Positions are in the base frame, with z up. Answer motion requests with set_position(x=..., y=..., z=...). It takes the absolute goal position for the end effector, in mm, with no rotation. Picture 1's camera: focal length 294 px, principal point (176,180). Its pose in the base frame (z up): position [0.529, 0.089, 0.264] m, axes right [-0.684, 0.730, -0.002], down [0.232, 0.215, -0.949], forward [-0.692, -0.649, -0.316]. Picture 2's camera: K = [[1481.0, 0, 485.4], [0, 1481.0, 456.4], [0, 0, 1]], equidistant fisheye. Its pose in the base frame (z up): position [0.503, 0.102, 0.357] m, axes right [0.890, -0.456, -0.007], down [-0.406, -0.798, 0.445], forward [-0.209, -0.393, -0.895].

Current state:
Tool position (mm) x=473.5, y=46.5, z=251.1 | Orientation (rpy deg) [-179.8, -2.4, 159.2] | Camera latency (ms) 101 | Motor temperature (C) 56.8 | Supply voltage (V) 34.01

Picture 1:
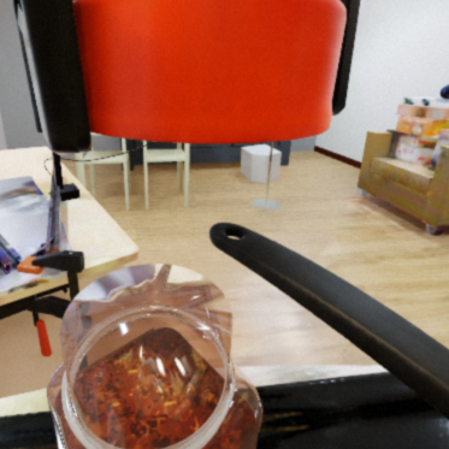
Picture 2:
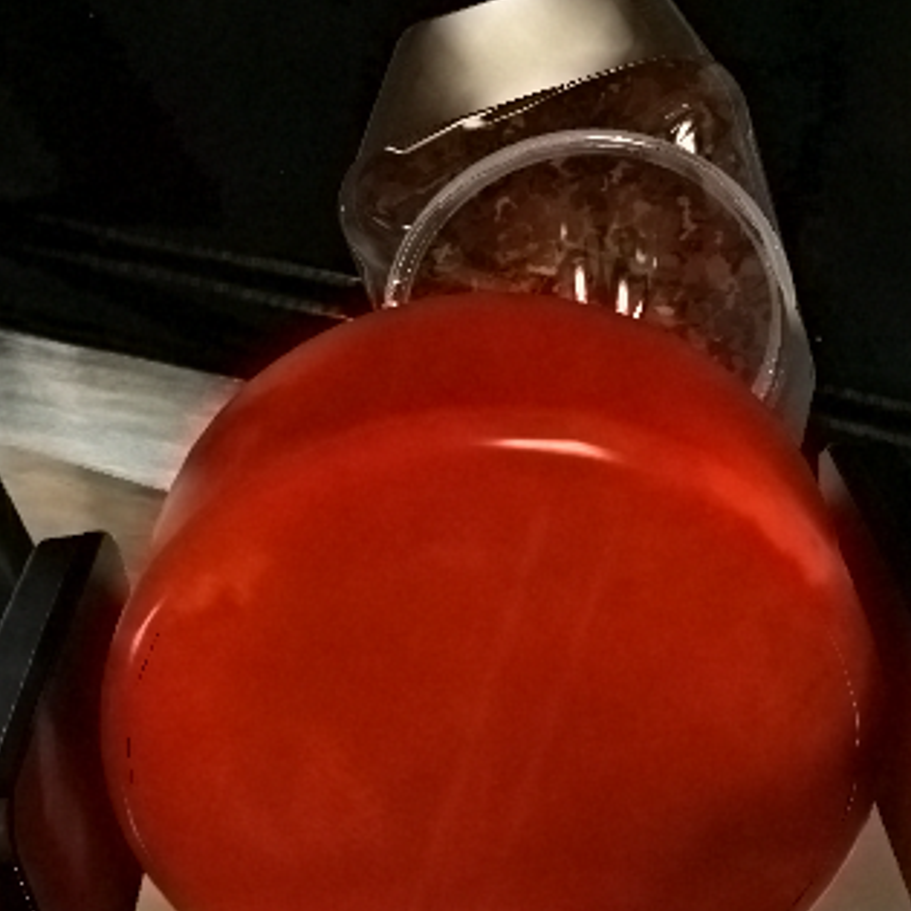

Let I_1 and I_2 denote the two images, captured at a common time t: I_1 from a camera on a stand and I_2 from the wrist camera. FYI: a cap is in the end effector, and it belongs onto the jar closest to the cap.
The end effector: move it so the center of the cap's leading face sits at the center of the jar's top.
set_position(x=481.8, y=35.3, z=194.0)

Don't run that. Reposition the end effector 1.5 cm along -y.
set_position(x=473.5, y=31.5, z=251.1)
